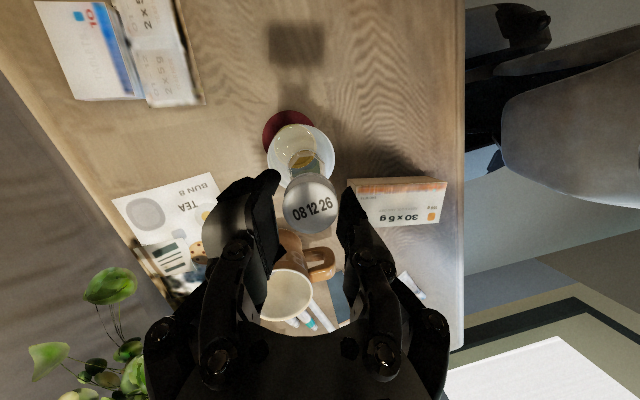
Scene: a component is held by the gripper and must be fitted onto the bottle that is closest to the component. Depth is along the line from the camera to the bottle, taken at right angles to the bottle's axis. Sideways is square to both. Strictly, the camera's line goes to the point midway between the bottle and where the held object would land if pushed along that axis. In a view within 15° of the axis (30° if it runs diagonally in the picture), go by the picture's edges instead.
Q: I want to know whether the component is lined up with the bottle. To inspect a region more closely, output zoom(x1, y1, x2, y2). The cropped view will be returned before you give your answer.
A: zoom(270, 130, 380, 240)
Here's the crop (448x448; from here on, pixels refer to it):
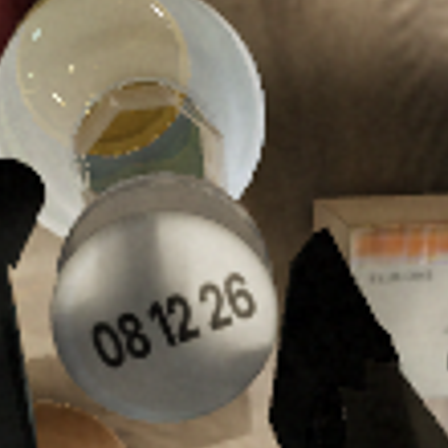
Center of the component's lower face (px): (164, 273)
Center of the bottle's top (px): (154, 174)
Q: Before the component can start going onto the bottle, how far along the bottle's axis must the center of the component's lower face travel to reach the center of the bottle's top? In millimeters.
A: Hard to tell when looking along the axis: roughly 6 to 22 mm. A look from the side would help.
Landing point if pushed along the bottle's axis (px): (152, 241)
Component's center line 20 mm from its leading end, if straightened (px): (182, 322)
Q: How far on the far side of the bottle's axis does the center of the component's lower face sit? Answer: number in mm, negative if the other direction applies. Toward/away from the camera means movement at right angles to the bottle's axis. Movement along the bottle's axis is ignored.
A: 10.8
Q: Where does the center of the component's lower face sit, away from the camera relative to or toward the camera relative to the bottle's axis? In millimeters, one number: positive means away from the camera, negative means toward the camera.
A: 10.8
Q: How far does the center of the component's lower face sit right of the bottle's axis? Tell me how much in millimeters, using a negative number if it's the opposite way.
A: -4.7
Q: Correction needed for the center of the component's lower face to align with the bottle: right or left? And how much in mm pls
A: Right, 4.7 mm
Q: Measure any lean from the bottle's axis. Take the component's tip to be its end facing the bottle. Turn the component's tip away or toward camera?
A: toward
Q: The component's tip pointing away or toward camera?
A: away
